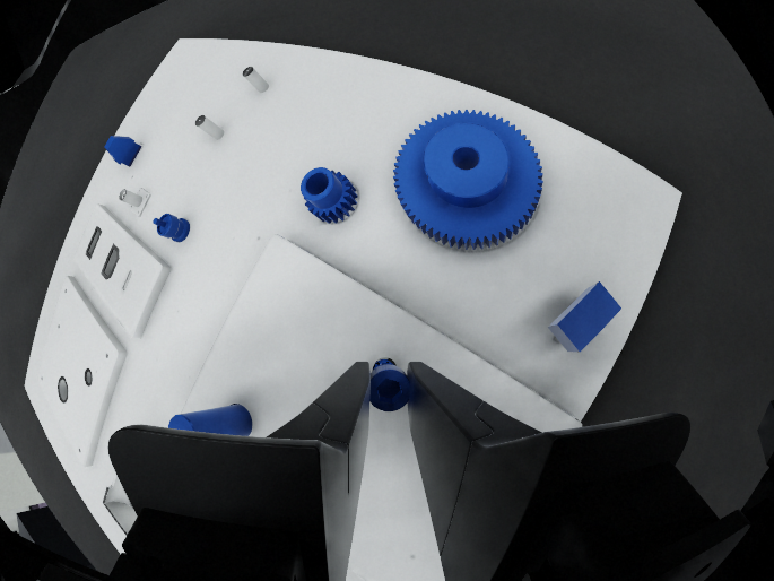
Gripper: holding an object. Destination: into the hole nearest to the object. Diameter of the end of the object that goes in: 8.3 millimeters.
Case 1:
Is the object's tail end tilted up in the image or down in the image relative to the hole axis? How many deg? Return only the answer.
Down, 13 degrees

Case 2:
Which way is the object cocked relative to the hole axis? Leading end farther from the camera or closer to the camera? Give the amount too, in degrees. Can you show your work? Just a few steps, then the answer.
Leading end at [383, 369]
20 mm back along its center line: [387, 383]
If it were straight, that would be at [367, 372]
The difference has a component of 17.2 px closer to the camera
At about 3.07 px/mm, that's 17.2 / 3.07 = 5.6 mm
Its tail end leans asin(5.6 / 20) = 16° that way, so its leading end points farther from the camera
=> Farther, 16 degrees

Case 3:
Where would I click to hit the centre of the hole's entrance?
[384, 369]

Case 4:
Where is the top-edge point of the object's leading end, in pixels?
[381, 358]

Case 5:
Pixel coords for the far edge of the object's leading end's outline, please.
[372, 372]

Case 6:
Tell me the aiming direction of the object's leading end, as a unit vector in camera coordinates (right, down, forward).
[0.03, -0.06, 1.00]

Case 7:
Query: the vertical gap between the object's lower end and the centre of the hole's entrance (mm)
3.6 mm

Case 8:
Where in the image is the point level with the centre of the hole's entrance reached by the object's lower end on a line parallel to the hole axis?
[386, 369]
